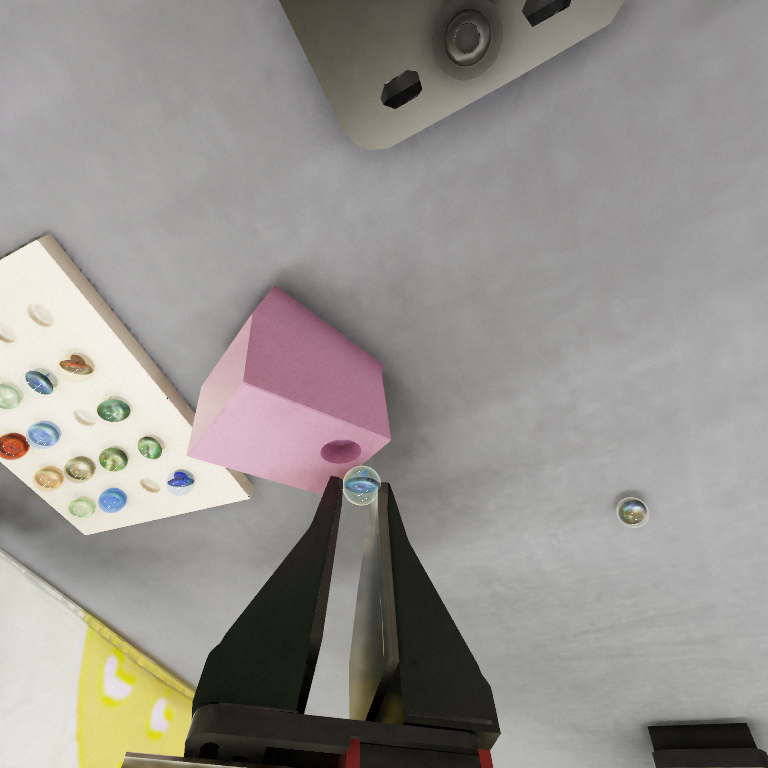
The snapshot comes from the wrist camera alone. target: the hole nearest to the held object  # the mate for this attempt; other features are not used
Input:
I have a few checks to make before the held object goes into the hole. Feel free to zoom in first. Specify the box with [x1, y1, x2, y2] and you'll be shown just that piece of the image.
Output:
[300, 390, 440, 530]
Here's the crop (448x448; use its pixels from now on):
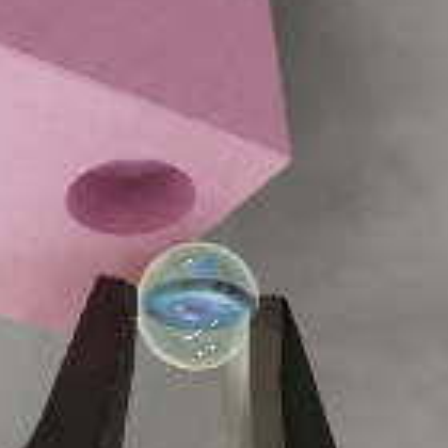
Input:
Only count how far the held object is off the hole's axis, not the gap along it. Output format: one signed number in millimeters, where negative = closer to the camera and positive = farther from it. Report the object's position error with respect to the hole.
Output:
9
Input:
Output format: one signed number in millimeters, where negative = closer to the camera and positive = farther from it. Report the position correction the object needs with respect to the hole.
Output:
-9
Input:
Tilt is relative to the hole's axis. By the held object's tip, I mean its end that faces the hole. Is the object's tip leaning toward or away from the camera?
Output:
It's leaning toward the camera.
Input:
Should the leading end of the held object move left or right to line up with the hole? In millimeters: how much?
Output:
left, 7 mm
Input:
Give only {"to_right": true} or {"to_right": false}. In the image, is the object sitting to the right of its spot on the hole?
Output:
{"to_right": true}
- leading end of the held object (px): x=199, y=250
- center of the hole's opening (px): x=131, y=198
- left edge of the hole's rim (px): x=65, y=203
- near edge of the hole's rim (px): x=127, y=159
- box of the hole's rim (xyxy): [65, 159, 196, 235]
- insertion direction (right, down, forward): [-0.11, -0.72, 0.68]
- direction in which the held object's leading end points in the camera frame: [-0.01, -0.77, 0.63]
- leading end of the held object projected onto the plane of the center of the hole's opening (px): x=198, y=239
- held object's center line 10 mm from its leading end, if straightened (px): x=205, y=326
